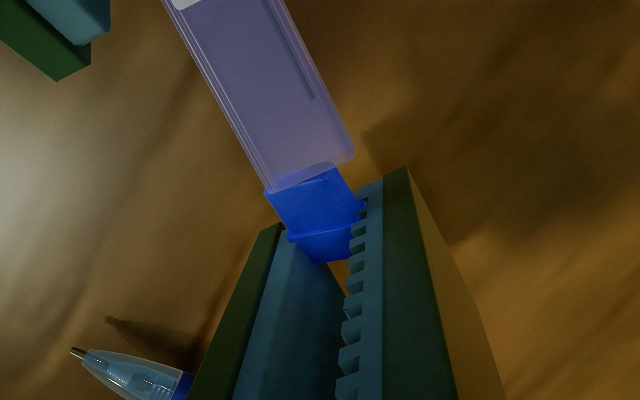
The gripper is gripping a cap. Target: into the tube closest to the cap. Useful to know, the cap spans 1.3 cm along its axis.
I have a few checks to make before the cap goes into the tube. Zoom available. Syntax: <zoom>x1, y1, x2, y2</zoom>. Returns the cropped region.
<zoom>160, 120, 380, 340</zoom>
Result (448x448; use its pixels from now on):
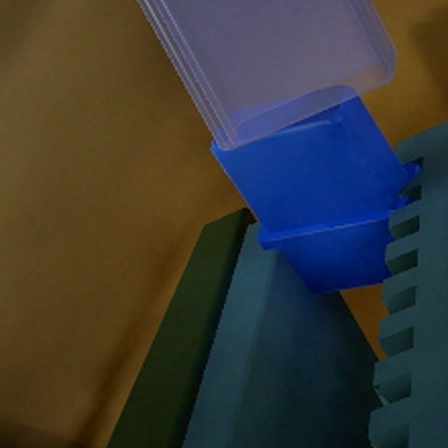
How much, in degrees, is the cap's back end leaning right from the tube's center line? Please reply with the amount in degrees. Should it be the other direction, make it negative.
+4
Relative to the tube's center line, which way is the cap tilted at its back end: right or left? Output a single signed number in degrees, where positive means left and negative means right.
-4
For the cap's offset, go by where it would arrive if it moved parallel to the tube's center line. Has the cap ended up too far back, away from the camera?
Yes
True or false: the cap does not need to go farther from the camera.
True
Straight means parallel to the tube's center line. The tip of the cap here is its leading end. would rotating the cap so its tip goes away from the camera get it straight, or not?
yes
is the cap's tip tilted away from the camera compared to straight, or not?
no
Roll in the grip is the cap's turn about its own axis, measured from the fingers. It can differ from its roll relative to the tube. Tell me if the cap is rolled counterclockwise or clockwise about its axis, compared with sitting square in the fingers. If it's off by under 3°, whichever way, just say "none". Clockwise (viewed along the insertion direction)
Counterclockwise
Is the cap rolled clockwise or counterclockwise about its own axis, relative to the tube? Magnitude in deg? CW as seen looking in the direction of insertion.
19° counterclockwise
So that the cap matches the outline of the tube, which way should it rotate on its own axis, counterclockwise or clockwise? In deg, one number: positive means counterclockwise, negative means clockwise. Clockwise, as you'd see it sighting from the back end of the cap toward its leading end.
-19
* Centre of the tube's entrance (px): (310, 102)
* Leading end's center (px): (278, 114)
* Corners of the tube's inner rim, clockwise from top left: (239, 123), (389, 57), (386, 80), (230, 148)
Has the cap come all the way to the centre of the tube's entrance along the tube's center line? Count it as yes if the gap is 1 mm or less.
Yes
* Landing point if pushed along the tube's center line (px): (271, 102)
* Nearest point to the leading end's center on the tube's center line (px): (317, 115)
